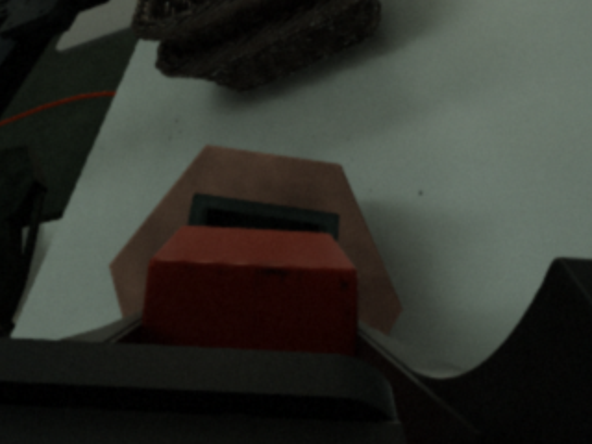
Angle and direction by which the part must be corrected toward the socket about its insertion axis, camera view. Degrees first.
5° clockwise
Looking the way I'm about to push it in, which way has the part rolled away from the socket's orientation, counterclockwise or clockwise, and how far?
Counterclockwise, 5°.
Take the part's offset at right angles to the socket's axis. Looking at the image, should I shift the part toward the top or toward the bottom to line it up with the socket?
Shift it toward the top of the image.
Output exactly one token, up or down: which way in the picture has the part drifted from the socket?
down
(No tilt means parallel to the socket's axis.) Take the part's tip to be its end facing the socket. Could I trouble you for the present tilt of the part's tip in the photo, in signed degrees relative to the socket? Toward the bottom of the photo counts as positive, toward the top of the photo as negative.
-6°
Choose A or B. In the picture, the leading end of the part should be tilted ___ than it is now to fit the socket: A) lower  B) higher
A
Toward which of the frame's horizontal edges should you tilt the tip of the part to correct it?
Toward the bottom edge
